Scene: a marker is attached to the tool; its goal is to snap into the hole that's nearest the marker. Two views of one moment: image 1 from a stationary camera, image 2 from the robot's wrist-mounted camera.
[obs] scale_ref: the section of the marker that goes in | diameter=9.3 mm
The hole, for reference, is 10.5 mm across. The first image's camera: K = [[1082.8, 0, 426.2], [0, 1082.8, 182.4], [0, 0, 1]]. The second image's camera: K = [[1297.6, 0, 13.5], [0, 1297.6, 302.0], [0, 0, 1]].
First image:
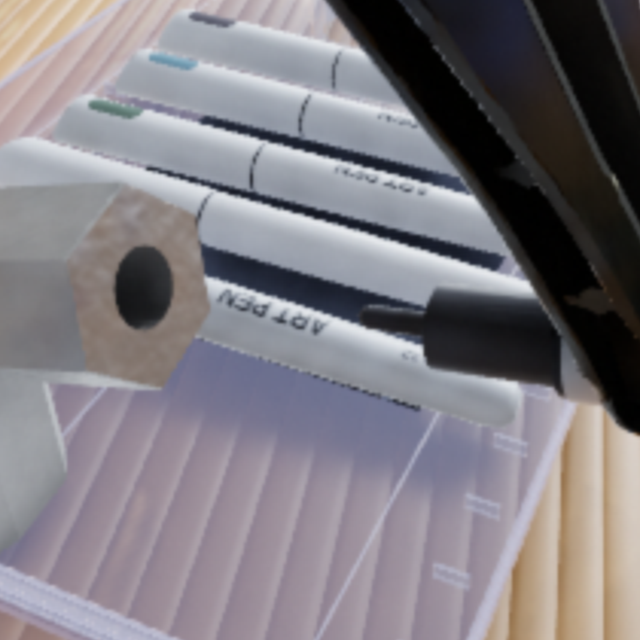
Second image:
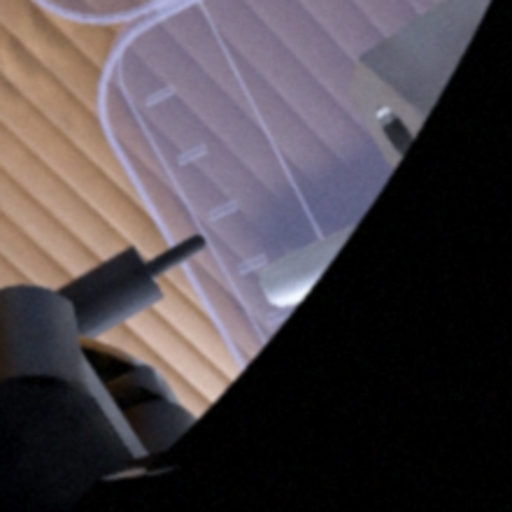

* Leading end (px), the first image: (360, 316)
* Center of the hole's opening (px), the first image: (144, 287)
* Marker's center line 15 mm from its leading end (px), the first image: (488, 331)
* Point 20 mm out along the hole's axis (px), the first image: (277, 289)
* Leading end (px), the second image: (205, 238)
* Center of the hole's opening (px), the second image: (399, 135)
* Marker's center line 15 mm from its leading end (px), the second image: (117, 290)
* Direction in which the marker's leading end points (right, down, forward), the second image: [0.85, -0.51, -0.12]
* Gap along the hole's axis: 31.8 mm
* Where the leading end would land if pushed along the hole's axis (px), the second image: (387, 119)
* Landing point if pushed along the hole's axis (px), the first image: (137, 310)
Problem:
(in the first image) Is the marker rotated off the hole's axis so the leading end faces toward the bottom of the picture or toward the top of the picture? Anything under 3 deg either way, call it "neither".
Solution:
Up
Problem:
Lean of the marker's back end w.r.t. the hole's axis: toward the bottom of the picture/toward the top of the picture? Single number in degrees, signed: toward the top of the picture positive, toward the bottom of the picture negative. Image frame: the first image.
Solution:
-4.8
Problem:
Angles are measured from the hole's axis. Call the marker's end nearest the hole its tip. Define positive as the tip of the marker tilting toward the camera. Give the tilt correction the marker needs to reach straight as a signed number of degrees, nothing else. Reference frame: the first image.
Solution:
-3.9
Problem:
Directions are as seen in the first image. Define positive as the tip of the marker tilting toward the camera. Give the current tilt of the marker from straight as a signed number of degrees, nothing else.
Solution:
3.9
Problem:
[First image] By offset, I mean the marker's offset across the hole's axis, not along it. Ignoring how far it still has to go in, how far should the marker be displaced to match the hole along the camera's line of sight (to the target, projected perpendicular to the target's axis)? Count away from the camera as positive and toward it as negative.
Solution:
+1.0 mm
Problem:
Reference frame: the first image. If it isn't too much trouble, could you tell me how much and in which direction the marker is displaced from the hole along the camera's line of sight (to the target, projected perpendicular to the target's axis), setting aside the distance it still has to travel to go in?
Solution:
1.0 mm toward the camera
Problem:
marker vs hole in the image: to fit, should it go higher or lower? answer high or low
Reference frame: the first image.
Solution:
high
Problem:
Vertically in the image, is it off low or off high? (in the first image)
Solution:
Low
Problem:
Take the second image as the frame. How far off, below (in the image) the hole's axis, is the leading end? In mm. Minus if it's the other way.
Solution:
-3.0
